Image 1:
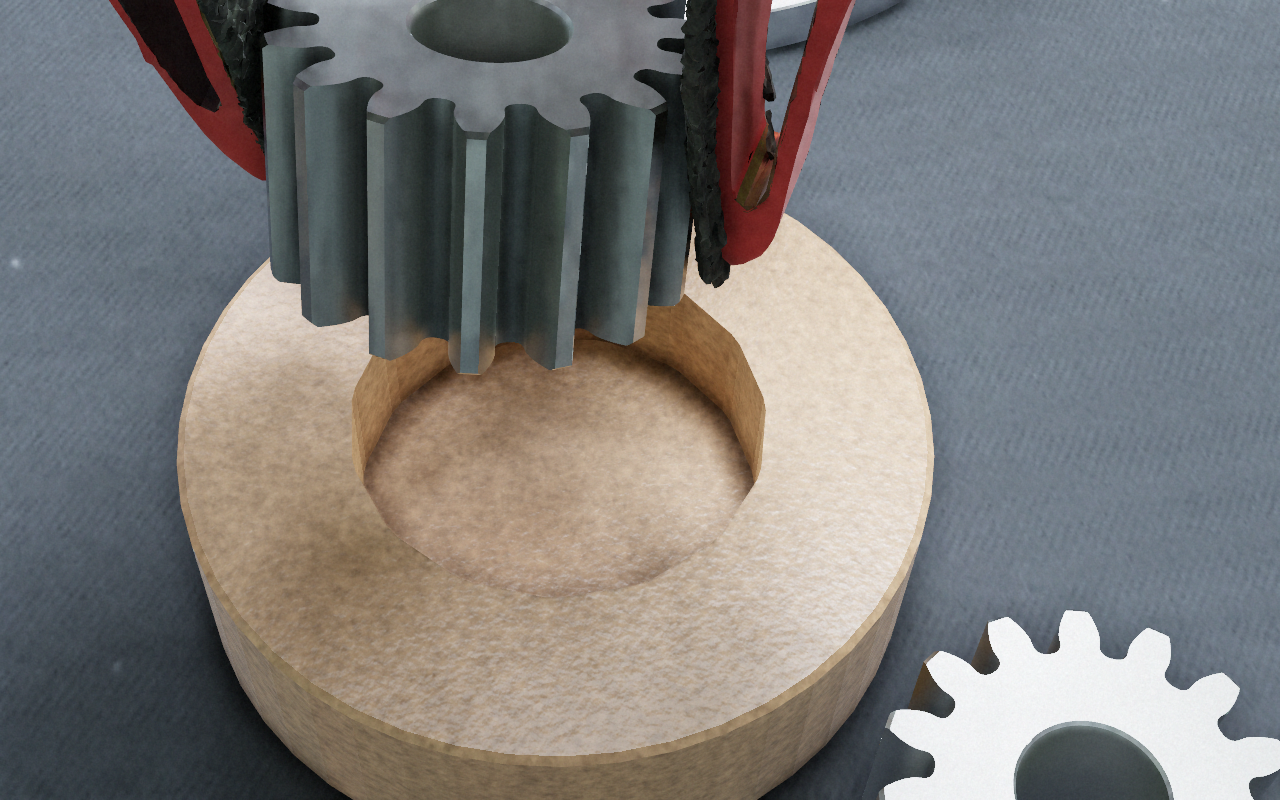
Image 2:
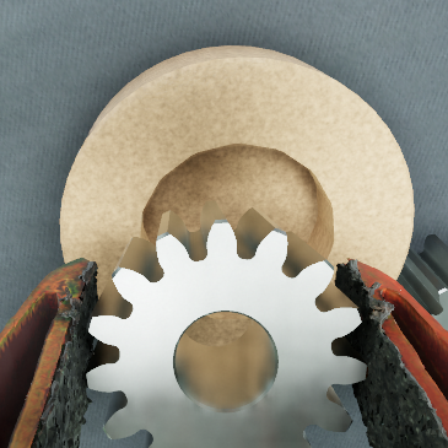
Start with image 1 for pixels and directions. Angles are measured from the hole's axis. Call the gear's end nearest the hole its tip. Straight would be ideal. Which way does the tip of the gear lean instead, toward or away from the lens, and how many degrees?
Toward the lens, 15.8°

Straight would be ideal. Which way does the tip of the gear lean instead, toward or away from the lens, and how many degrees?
Toward the lens, 15.8°

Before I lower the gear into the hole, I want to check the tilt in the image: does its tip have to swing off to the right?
Yes

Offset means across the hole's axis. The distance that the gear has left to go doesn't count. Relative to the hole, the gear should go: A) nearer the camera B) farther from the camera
A

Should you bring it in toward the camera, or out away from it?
In toward the camera

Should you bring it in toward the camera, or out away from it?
In toward the camera

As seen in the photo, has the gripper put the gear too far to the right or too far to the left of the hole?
It has put it too far to the left.

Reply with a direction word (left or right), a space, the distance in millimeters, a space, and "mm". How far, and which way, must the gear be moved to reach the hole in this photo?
right 7.8 mm
